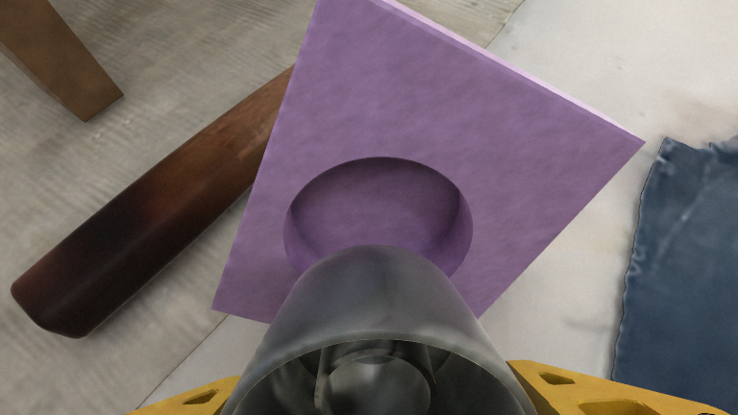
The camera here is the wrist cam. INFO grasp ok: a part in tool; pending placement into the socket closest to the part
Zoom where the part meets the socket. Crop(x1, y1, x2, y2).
crop(230, 25, 620, 415)
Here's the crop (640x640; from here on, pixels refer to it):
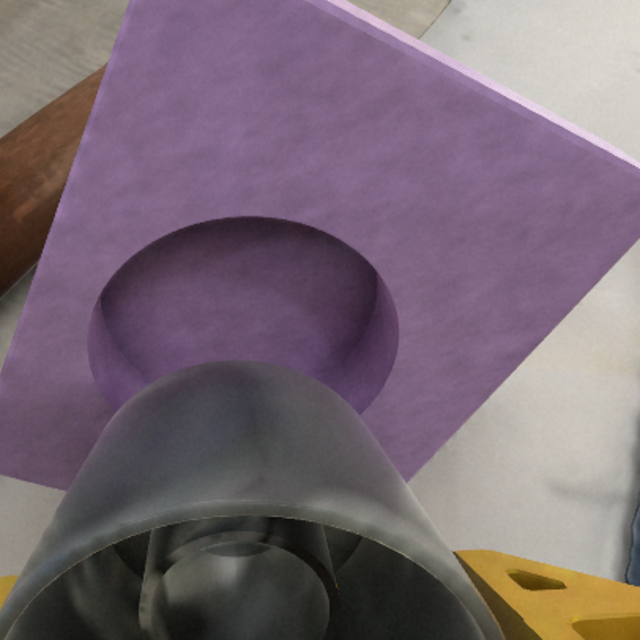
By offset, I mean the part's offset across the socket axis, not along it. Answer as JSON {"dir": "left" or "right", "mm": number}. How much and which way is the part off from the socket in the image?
{"dir": "left", "mm": 3.2}
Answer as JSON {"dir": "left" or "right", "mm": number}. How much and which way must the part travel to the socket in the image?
{"dir": "right", "mm": 3.2}
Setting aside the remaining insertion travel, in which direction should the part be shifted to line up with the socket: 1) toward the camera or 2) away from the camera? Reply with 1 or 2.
1
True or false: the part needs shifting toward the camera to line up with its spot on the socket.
True
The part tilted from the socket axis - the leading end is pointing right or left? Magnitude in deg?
Right, 0.4°
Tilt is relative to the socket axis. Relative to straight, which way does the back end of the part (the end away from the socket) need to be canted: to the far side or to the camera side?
Far side
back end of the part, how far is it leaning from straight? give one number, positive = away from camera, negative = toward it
-16.5°
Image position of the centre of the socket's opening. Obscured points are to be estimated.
x=243, y=355
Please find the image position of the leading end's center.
x=235, y=490
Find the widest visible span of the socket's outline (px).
312 px
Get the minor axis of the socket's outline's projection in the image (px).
242 px
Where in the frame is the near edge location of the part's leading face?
x=226, y=357
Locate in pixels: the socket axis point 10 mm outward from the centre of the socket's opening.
x=247, y=392
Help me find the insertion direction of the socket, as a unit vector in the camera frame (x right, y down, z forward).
[-0.03, -0.57, 0.82]
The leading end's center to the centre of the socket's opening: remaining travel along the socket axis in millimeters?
18.9 mm
